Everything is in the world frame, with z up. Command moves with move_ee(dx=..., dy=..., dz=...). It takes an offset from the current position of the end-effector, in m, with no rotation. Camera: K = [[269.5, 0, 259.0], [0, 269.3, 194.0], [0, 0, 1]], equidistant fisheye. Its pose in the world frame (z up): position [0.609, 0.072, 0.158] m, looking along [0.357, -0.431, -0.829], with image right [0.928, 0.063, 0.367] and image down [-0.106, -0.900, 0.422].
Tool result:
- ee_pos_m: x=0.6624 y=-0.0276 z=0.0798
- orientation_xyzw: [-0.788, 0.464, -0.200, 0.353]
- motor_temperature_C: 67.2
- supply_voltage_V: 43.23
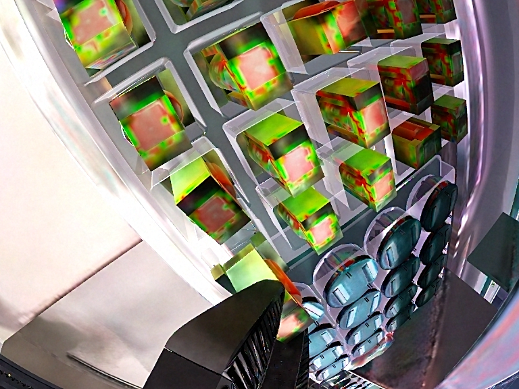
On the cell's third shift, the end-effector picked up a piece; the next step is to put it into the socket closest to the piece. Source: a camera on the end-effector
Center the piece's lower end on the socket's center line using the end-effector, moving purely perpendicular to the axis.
move_ee(dx=0.0000, dy=0.0000, dz=0.0000)
